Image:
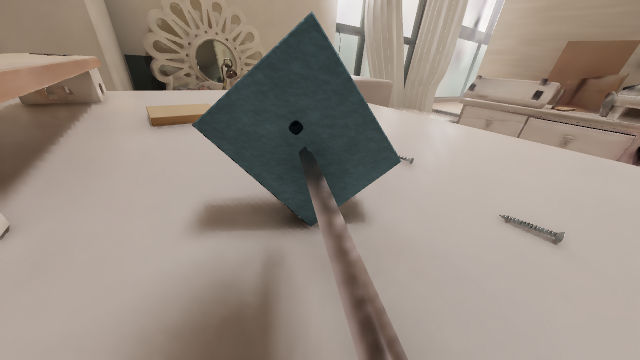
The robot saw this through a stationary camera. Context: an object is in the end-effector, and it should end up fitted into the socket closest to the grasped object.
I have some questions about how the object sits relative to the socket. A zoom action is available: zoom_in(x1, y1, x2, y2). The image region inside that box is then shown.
zoom_in(250, 90, 350, 190)
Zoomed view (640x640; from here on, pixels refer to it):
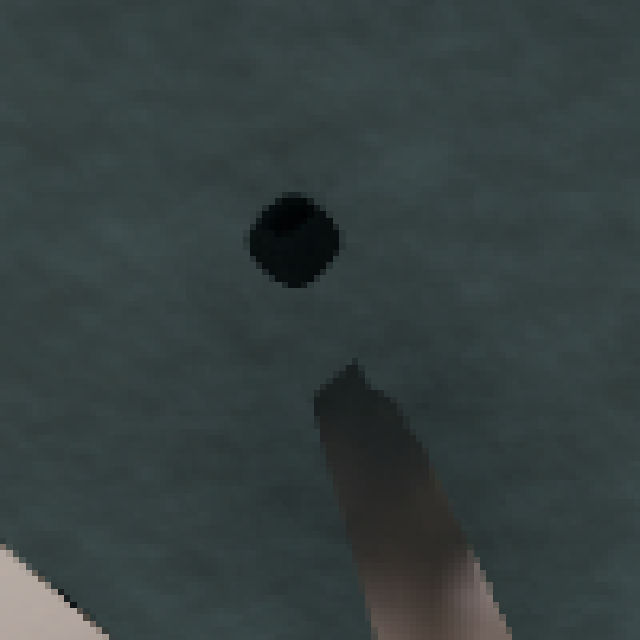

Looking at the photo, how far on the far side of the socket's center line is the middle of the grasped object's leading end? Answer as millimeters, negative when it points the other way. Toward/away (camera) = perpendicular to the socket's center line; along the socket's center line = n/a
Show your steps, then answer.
Leading end at x=344, y=376, socket at x=294, y=242
Gap along the axis ≈ 12.3 mm
Pushed straight in, it lands at x=323, y=309
Its miss has a component of 73.0 px farther from the camera
Scale that way ≈ 14.97 px/mm
Offset = 73.0 / 14.97 = 4.9 mm
Final answer: +4.9

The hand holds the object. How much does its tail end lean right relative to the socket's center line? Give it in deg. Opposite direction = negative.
+1

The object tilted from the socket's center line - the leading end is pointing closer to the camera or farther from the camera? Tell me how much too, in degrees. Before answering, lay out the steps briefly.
If it were straight, the object would be seen about 22° from end-on
It's seen about 21° from end-on
Its tail end leans 22 - 21 = 1° closer to the camera, so its leading end points farther from the camera
Final answer: farther, 1°

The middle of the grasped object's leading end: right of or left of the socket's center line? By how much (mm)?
right, 0.5 mm

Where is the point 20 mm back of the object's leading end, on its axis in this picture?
x=400, y=524

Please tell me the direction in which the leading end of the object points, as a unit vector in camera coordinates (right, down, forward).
[-0.19, -0.47, 0.86]

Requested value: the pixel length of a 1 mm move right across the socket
15.5

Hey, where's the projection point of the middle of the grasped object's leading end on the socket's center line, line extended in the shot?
x=312, y=301
